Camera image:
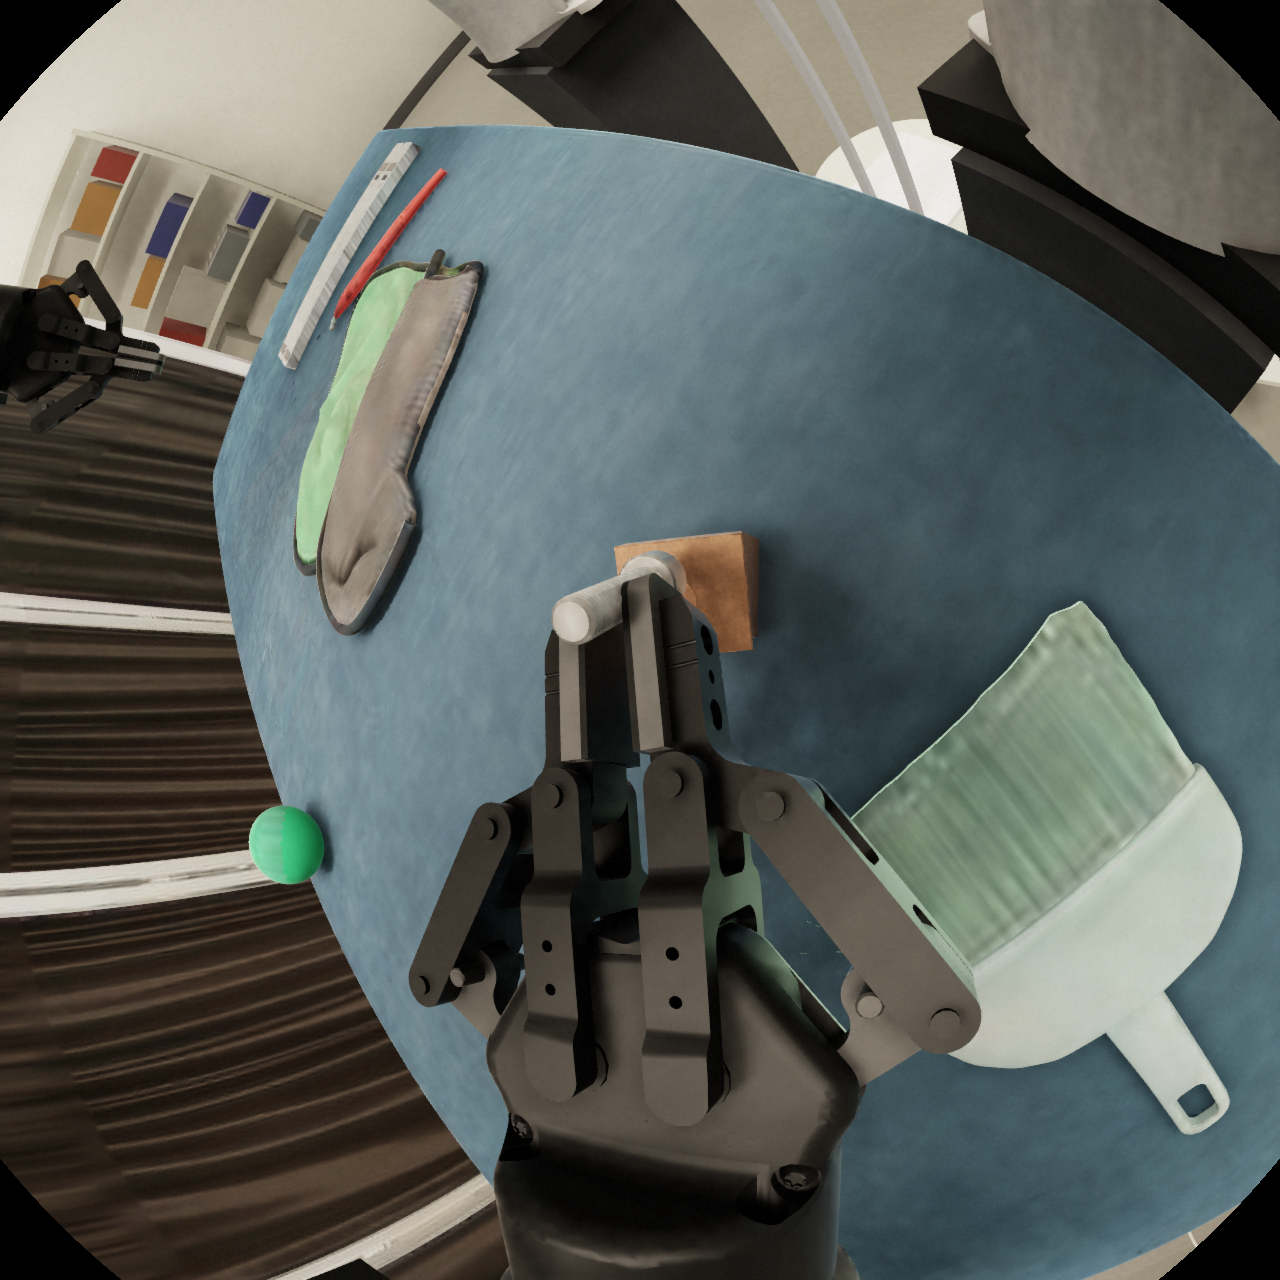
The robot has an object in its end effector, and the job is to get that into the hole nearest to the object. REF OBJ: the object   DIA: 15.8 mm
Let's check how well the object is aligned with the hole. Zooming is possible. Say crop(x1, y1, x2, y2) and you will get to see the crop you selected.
crop(560, 460, 770, 670)
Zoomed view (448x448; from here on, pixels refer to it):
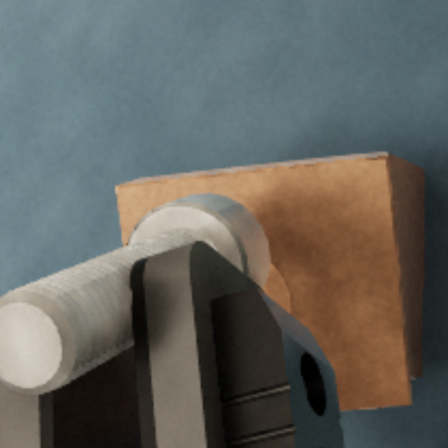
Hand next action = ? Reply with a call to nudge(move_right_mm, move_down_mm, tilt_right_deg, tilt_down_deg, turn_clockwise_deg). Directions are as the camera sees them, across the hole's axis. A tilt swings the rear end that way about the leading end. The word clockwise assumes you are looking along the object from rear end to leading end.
nudge(0.7, 9.1, 13, -3, 0)
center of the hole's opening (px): (229, 307)
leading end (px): (212, 254)
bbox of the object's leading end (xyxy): [153, 191, 272, 316]
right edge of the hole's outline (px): (291, 309)
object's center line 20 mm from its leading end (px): (150, 284)
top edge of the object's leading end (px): (211, 191)
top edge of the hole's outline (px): (230, 246)
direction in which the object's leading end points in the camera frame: [0.37, -0.26, 0.89]
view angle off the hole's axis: 11°
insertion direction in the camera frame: [0.16, -0.22, 0.96]
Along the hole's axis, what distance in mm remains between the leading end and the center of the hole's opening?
Can't tell exactly when looking along the axis: probably 1 to 19 mm. A look from the side would settle it.
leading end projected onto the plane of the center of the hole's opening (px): (225, 242)
